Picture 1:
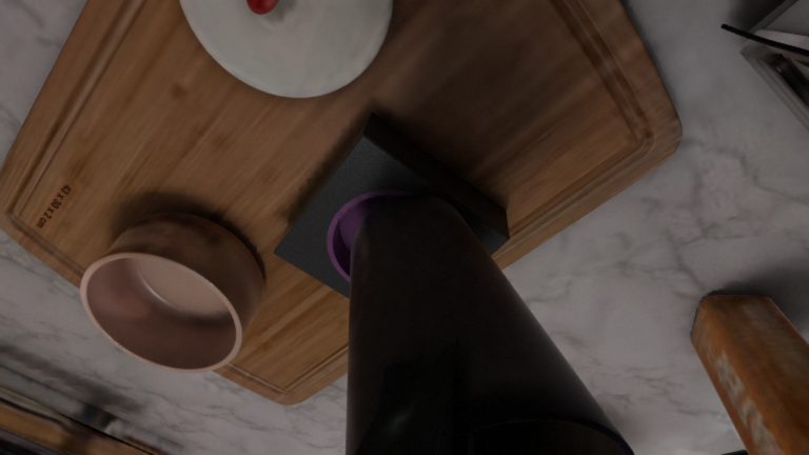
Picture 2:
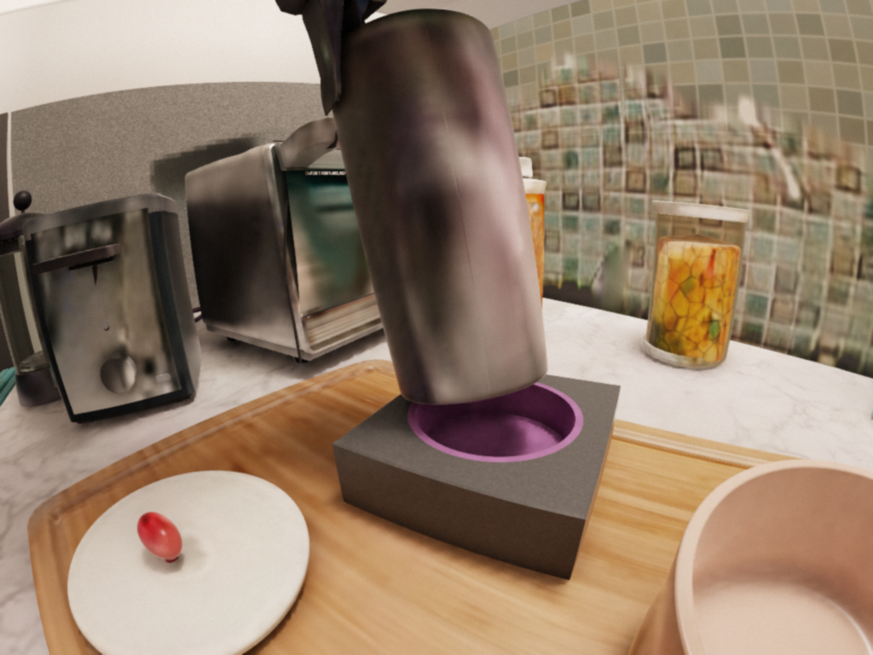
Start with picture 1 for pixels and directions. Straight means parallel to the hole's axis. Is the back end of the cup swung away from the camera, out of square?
No

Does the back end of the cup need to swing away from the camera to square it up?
Yes

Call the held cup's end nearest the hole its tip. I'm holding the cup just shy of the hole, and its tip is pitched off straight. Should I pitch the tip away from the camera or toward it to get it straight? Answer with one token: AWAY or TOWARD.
TOWARD

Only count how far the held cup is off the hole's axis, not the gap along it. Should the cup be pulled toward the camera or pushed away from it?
pushed

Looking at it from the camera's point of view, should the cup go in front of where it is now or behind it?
behind

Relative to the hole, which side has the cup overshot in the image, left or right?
Right

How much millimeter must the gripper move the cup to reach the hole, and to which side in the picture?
12 mm to the left

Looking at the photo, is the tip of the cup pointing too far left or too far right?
It's pointing too far left.

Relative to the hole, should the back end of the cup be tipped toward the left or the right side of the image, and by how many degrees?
Toward the left side, 12.4 degrees
